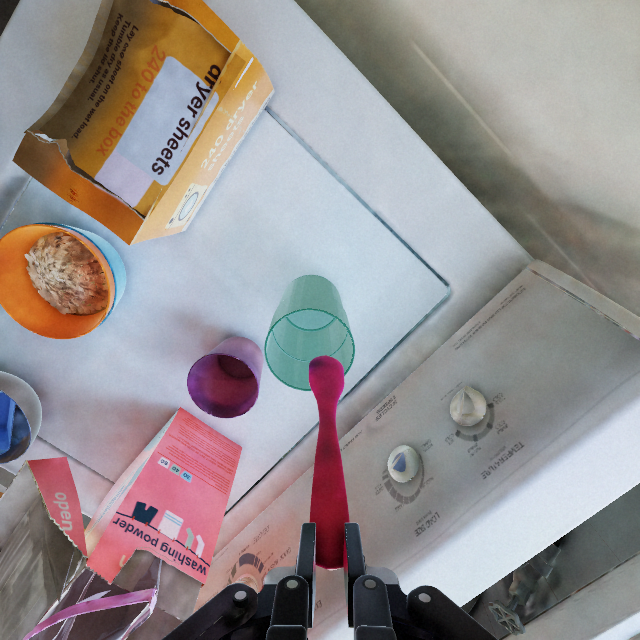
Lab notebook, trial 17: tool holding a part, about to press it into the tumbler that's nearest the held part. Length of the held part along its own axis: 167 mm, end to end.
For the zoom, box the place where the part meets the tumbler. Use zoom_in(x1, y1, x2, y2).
zoom_in(200, 250, 410, 460)
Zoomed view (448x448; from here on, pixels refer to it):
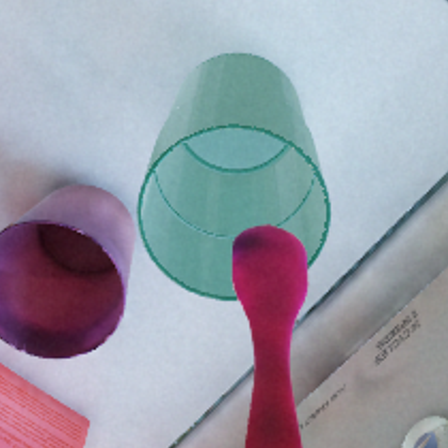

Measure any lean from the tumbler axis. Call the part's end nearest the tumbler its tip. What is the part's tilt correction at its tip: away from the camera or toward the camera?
The tip needs 8° away from the camera.

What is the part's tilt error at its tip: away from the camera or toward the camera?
The tip is off by 8° toward the camera.

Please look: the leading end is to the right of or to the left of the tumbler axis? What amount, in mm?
right, 13.7 mm

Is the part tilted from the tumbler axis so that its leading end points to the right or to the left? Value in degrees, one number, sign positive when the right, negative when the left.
1
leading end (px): [268, 227]
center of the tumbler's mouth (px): [233, 216]
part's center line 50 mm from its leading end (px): [271, 311]
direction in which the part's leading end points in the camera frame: [0.00, -0.48, 0.88]
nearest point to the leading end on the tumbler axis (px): [233, 228]
